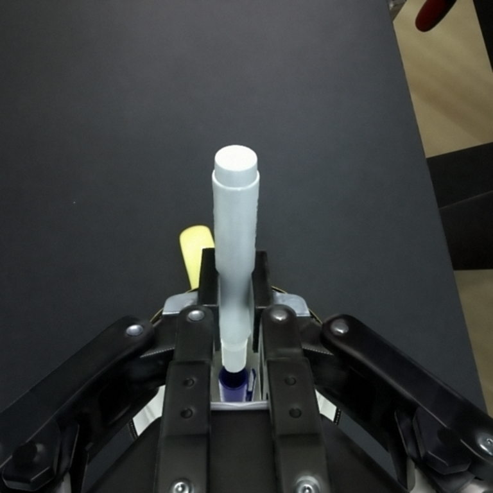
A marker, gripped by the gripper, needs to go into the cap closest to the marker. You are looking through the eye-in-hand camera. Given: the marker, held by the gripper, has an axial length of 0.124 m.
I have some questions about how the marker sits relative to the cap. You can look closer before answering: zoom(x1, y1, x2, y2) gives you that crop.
zoom(170, 310, 270, 410)
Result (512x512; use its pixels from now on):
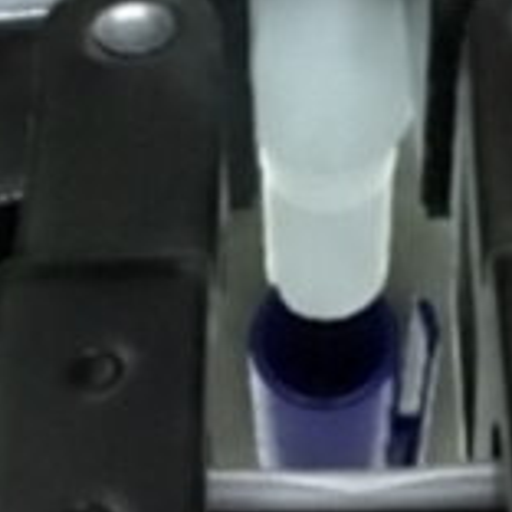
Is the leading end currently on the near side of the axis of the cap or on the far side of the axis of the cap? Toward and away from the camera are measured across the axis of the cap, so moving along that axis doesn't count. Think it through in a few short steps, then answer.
Leading end at (326, 263), cap at (324, 338)
Gap along the axis ≈ 19.0 mm
Pushed straight in, it lands at (326, 355)
Its miss has a component of 17.2 px to the near side
Scale that way ≈ 8.91 px/mm
Offset = 17.2 / 8.91 = 1.9 mm
Answer: near side
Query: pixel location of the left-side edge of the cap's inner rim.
(261, 339)
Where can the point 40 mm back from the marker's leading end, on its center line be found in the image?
(328, 32)
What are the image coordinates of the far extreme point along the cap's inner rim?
(324, 280)
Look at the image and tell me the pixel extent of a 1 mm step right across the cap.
9.6
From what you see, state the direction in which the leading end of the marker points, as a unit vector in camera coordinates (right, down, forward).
[-0.03, 0.68, 0.73]
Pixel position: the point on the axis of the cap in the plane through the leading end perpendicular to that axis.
(324, 245)
